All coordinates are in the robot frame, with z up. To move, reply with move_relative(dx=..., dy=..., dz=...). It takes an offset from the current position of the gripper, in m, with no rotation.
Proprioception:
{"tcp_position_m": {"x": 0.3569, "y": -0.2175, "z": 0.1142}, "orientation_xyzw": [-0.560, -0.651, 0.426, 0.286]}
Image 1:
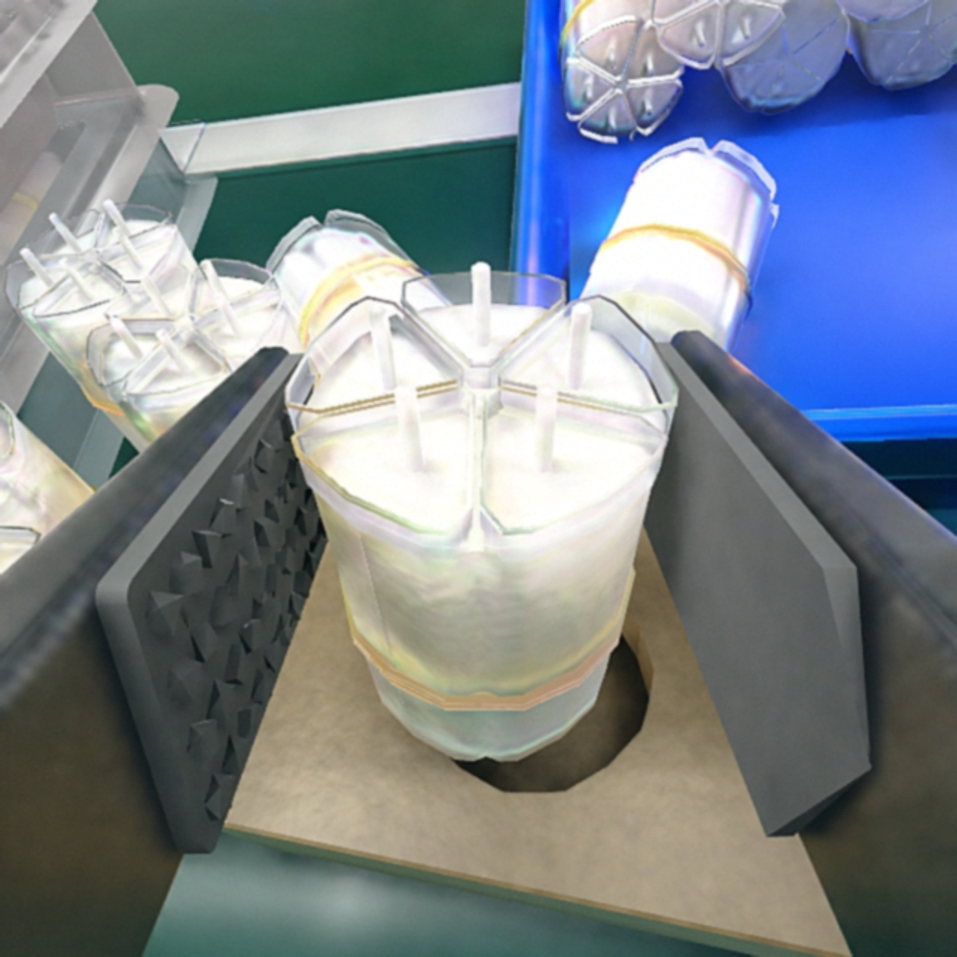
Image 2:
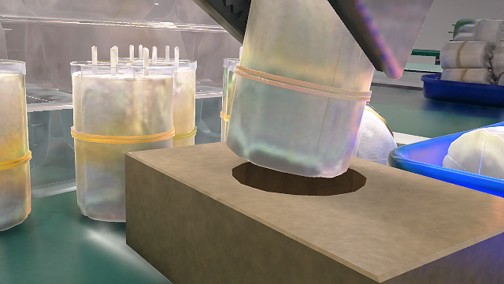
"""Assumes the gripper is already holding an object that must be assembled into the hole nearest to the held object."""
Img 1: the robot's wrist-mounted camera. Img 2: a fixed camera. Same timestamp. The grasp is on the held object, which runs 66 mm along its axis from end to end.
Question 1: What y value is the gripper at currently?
-0.2175
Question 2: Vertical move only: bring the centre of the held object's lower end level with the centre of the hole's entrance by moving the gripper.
move_relative(dx=0.0000, dy=0.0000, dz=-0.0033)
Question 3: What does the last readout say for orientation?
[-0.560, -0.651, 0.426, 0.286]
